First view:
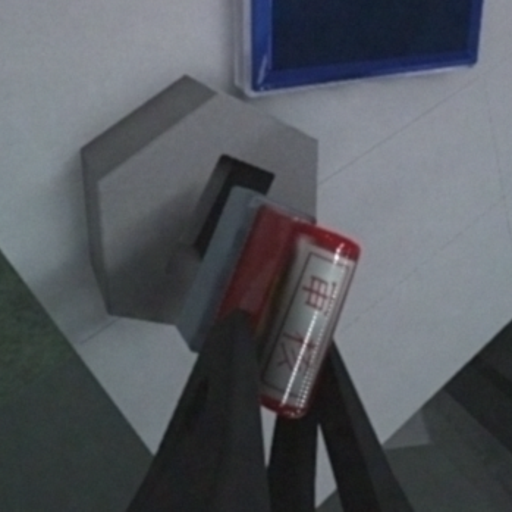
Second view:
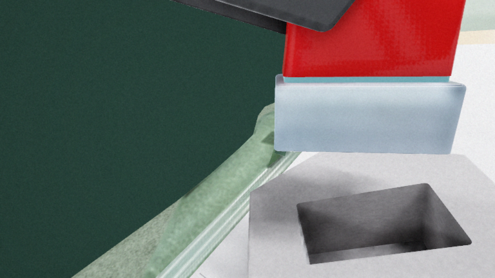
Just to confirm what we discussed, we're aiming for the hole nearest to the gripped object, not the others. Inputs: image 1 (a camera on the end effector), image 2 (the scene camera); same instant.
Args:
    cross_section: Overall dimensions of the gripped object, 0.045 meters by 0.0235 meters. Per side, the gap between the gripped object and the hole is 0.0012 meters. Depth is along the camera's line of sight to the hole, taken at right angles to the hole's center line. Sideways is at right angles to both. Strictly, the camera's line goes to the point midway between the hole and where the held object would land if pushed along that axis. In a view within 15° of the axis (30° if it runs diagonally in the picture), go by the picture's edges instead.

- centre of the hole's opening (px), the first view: [221, 221]
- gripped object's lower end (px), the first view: [238, 266]
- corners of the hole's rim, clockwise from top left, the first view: [221, 152], [276, 174], [221, 286], [162, 272]
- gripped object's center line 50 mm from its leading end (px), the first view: [310, 318]
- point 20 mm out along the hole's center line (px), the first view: [244, 247]
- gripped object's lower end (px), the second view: [349, 138]
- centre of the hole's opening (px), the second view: [370, 220]
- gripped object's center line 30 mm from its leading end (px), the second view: [361, 31]
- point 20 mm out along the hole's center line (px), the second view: [368, 175]
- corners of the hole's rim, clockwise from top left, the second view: [295, 203], [427, 182], [474, 244], [305, 265]
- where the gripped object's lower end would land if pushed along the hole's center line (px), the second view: [355, 207]
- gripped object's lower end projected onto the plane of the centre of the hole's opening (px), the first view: [203, 224]
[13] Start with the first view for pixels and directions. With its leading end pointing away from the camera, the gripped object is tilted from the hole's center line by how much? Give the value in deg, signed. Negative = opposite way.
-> 17
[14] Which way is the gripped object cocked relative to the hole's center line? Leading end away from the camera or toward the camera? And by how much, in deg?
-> away, 17°
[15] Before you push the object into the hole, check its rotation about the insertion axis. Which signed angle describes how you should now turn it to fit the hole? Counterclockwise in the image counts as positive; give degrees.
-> +2°
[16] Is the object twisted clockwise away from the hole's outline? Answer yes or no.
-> Yes
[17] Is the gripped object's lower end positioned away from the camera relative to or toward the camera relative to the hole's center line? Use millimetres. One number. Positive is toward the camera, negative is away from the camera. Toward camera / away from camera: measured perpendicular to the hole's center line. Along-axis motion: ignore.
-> 4
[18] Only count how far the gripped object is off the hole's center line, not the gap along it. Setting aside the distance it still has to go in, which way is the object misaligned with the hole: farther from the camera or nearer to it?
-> Nearer
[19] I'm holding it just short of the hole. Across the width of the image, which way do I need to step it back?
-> To the right.
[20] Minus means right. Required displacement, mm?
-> -6 mm
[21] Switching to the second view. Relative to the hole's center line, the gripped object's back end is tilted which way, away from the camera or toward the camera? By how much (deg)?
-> away, 16°
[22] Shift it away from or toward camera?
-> Toward
